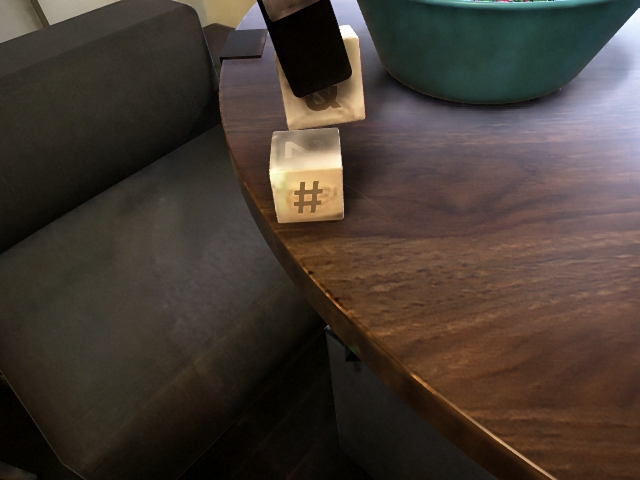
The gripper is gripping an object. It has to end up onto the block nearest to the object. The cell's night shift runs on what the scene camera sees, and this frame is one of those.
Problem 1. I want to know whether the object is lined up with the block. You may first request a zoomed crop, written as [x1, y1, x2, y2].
[220, 0, 450, 230]
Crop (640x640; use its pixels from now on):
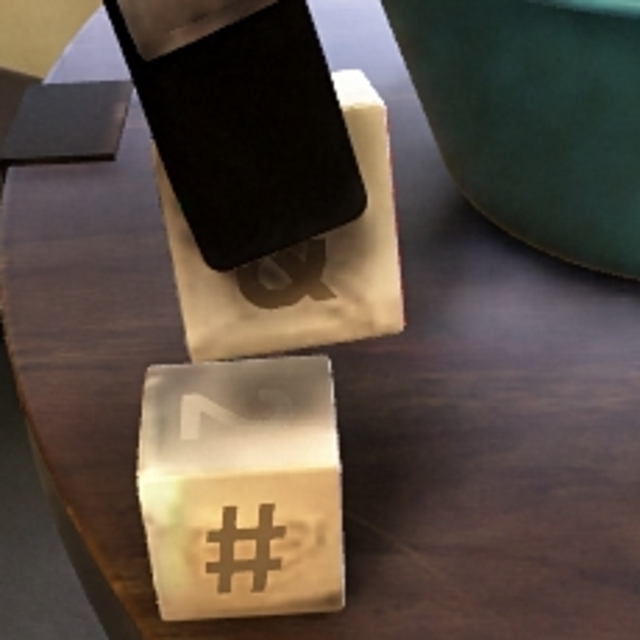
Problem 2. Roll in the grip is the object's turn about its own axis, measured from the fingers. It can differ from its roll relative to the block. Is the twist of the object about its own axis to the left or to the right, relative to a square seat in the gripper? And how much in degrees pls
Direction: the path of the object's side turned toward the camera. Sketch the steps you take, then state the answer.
Across its lower end, its midline runs from (190, 333) to (393, 302)
Square in the fingers, that would run from (190, 334) to (392, 301)
So it's rolled about 1° to the left
So: left, 1°
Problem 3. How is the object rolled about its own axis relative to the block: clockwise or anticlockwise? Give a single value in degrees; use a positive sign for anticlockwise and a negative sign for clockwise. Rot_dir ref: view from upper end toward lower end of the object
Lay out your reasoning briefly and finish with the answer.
Across its lower end, its midline runs from (190, 333) to (393, 302)
Matched to the block, that would run from (190, 331) to (393, 303)
So it's rolled about 3° anticlockwise
So: 3
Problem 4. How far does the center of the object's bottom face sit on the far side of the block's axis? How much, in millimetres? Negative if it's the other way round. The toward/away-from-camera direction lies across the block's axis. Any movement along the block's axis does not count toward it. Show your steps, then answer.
Lower end at (291, 317), block at (237, 411)
Gap along the axis ≈ 13.1 mm
Pushed straight on, it lands at (295, 394)
Its miss has a component of 12.2 px further from the camera
Scale that way ≈ 3.79 px/mm
Offset = 12.2 / 3.79 = 3.2 mm
So: 3.2
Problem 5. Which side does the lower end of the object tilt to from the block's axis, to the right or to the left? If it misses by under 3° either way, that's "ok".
right
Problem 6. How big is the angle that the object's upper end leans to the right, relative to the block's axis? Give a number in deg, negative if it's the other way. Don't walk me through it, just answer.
-4
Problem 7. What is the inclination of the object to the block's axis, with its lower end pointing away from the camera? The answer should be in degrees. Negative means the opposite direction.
-13
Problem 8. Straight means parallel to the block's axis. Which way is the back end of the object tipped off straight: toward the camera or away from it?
The back end is tipped away from the camera.
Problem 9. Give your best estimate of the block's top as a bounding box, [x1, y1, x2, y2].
[134, 351, 340, 477]
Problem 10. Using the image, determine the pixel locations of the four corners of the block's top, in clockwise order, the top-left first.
(144, 363), (330, 351), (340, 464), (134, 477)
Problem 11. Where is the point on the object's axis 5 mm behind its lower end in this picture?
(286, 283)
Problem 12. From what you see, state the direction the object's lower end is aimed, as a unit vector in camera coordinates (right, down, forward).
[0.14, 0.83, 0.54]
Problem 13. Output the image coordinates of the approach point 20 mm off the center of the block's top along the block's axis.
(225, 291)
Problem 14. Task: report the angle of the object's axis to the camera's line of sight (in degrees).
72°
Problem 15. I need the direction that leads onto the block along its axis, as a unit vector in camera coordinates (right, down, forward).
[0.06, 0.69, 0.72]
